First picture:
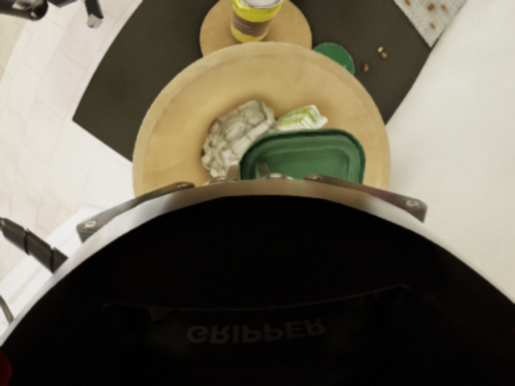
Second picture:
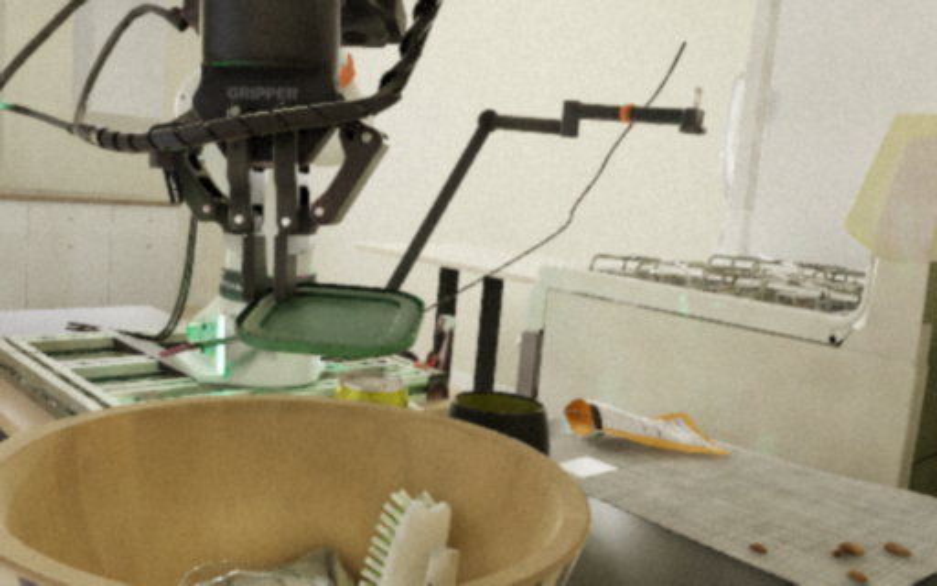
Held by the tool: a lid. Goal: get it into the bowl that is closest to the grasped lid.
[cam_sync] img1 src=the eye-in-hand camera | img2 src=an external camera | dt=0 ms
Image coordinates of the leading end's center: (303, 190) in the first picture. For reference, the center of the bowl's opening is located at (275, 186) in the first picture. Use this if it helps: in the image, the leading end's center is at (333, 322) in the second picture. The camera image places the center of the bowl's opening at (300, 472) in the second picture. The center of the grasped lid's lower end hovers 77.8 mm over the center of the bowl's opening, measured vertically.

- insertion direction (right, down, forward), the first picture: [-0.12, -0.35, 0.93]
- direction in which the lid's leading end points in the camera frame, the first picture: [-0.12, -0.51, 0.85]
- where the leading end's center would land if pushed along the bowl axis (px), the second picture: (323, 460)
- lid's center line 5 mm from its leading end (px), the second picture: (333, 314)
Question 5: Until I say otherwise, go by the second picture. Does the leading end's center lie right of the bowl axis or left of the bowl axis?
right
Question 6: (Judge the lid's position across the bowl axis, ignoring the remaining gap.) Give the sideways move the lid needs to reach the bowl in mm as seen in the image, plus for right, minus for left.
-12.1 mm
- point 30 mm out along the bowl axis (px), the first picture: (281, 196)
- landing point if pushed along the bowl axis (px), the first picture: (281, 165)
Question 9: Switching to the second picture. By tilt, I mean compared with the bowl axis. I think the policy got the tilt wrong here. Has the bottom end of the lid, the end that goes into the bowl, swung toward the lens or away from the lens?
away
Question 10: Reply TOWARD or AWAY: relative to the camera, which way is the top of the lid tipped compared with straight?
TOWARD
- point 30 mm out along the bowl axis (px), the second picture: (304, 417)
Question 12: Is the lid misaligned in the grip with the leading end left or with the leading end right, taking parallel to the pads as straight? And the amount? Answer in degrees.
Can't tell exactly from this view: somewhere between 23° left and 14° right. I'd look again from closer, or from another side.
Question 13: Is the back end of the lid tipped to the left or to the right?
left
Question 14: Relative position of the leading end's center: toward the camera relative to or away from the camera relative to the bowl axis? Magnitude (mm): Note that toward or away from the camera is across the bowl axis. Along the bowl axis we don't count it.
away, 20.1 mm
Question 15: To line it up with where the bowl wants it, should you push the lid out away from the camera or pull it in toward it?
Pull in
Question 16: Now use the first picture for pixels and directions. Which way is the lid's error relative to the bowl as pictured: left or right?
Right
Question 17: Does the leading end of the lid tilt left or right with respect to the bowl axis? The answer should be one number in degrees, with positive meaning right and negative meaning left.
0
